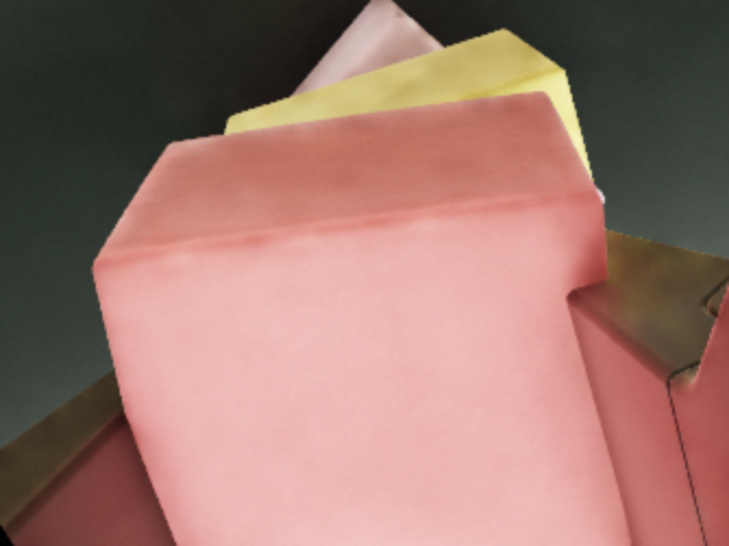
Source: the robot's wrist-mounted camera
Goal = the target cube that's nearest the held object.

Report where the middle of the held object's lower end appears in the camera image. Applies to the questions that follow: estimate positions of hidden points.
(381, 299)

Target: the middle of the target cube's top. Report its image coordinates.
(437, 288)

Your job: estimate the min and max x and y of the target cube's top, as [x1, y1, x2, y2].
[210, 62, 650, 493]

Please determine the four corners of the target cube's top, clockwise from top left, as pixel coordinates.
(210, 175), (565, 62), (650, 393), (321, 493)

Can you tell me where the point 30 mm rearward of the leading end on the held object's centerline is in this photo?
(378, 437)

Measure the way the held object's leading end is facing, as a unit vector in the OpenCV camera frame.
[0.02, -0.38, 0.93]

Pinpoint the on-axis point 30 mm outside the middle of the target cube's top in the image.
(478, 396)

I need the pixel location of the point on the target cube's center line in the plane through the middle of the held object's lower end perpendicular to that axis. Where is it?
(442, 299)

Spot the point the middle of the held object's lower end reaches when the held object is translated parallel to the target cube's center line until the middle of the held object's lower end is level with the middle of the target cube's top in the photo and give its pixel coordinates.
(378, 287)

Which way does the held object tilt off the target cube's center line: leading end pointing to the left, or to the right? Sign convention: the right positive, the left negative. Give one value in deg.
+5

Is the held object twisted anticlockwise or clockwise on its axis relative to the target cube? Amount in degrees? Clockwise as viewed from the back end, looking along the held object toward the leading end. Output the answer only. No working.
clockwise, 9°

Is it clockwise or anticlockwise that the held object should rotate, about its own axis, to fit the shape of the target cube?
anticlockwise

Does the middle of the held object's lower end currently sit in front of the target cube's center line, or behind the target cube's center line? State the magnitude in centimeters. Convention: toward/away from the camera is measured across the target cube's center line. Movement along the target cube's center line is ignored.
in front, 0.18 cm

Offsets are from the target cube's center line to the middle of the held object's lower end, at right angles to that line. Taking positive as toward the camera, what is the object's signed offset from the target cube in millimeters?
+1.8 mm

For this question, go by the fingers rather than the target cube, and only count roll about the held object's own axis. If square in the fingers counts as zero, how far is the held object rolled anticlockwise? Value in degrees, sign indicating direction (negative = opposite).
-9

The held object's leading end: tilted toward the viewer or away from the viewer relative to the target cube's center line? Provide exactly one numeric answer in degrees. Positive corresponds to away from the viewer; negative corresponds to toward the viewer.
-2
